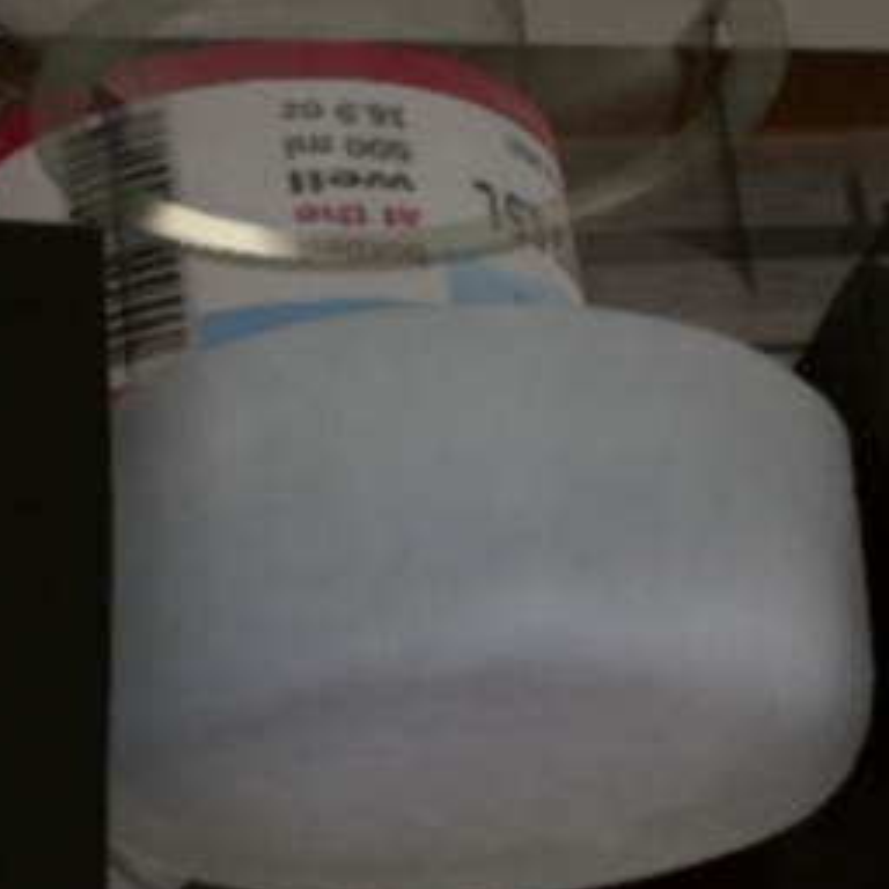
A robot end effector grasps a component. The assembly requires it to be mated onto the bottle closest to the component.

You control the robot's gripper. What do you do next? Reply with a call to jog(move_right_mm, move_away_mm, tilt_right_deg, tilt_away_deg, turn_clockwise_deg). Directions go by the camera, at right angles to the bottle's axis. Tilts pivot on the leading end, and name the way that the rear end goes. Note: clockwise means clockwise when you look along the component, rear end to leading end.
jog(0.4, -2.1, 3, 4, 0)

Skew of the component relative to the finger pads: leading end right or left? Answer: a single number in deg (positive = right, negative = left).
-1
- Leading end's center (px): [447, 485]
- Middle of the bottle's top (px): [443, 362]
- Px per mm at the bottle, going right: 28.3
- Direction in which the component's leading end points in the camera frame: [-0.05, -0.89, 0.46]
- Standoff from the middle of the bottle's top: 3.8 mm
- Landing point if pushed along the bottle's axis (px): [435, 386]
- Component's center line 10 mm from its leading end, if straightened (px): [481, 758]
